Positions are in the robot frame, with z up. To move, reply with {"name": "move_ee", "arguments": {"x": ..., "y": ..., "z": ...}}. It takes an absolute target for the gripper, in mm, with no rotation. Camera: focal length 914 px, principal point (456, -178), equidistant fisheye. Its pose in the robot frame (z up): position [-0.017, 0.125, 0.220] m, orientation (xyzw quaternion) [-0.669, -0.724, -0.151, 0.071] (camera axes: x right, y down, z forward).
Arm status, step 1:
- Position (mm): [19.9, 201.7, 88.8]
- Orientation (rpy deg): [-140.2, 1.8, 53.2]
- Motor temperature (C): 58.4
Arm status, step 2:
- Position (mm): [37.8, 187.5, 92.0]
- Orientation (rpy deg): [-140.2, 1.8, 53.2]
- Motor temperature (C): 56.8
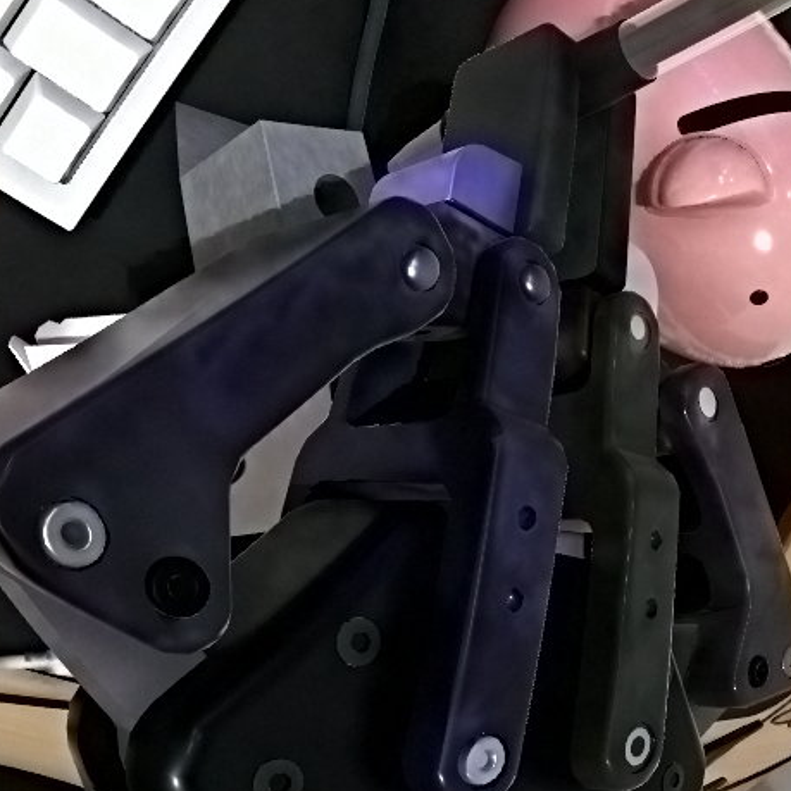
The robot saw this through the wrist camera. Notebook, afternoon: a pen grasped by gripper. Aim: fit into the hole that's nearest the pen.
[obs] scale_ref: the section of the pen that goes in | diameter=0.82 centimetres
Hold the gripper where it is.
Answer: {"name": "move_ee", "arguments": {"x": 37.8, "y": 187.5, "z": 92.0}}

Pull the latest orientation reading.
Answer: [-140.2, 1.8, 53.2]

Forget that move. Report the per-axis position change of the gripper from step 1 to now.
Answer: [17.9, -14.2, 3.2]
